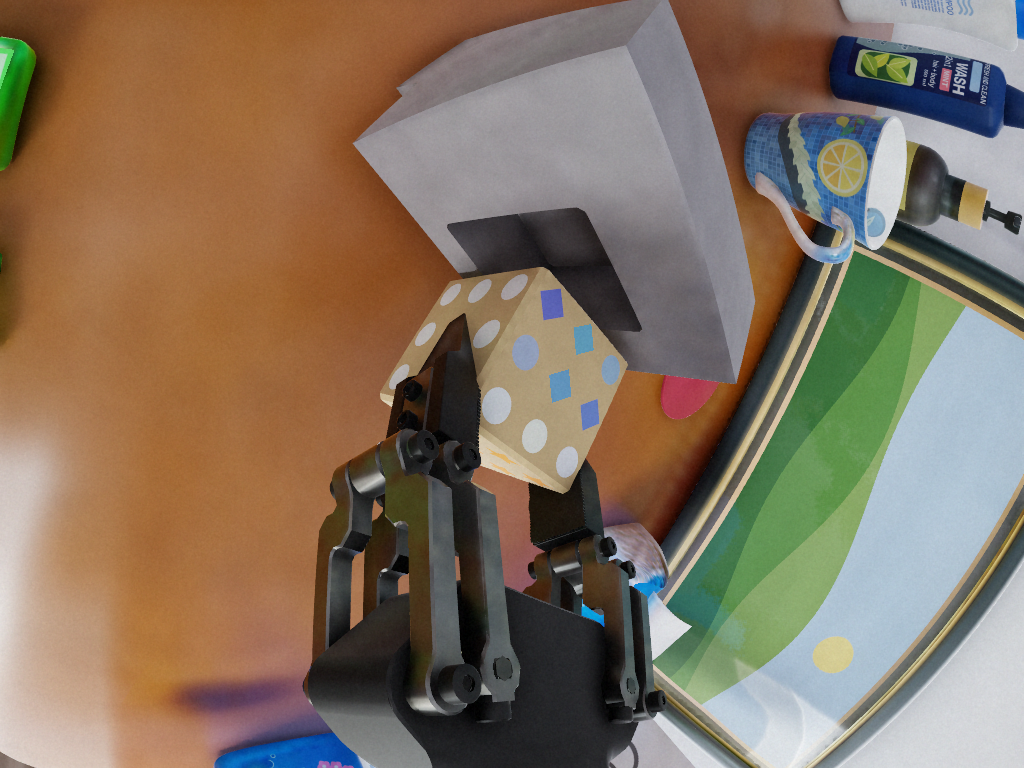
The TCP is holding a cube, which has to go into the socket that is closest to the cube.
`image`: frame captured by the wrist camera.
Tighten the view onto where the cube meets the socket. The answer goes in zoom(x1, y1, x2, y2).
zoom(270, 140, 650, 520)
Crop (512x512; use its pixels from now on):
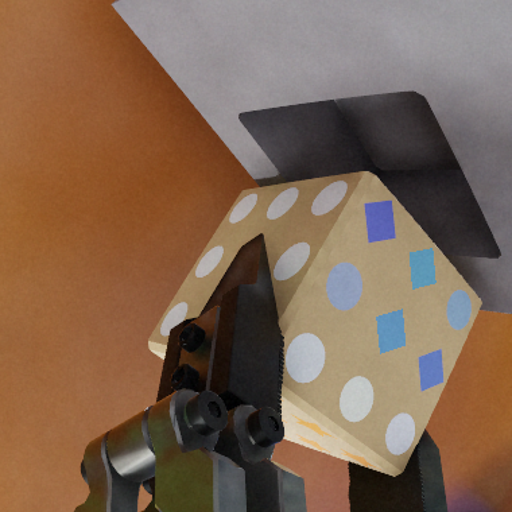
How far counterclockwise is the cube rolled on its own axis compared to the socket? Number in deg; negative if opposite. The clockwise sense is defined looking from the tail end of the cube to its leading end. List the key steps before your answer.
Across its leading end, its midline runs from (300, 176) to (414, 295)
Matched to the socket, that would run from (312, 175) to (402, 294)
So it's rolled about 10° counterclockwise
=> 10
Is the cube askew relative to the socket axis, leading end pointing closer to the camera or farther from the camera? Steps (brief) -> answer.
If it were straight, the cube would be seen about 61° from end-on
It's seen about 64° from end-on
Its tail end leans 64 - 61 = 3° farther from the camera, so its leading end points closer to the camera
=> Closer
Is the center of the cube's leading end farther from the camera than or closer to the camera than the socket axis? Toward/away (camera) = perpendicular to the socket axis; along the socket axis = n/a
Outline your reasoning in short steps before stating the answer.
Leading end at (362, 240), socket at (370, 184)
Gap along the axis ≈ 3.2 mm
Pushed straight in, it lands at (366, 231)
Its miss has a component of 43.6 px farther from the camera
Scale that way ≈ 2.04 px/mm
Offset = 43.6 / 2.04 = 21.4 mm
=> Farther
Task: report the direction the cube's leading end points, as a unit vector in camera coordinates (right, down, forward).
[0.45, -0.84, 0.30]
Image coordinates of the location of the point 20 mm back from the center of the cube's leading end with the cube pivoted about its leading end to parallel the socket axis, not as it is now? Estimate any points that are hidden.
(330, 300)
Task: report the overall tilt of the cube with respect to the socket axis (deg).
4
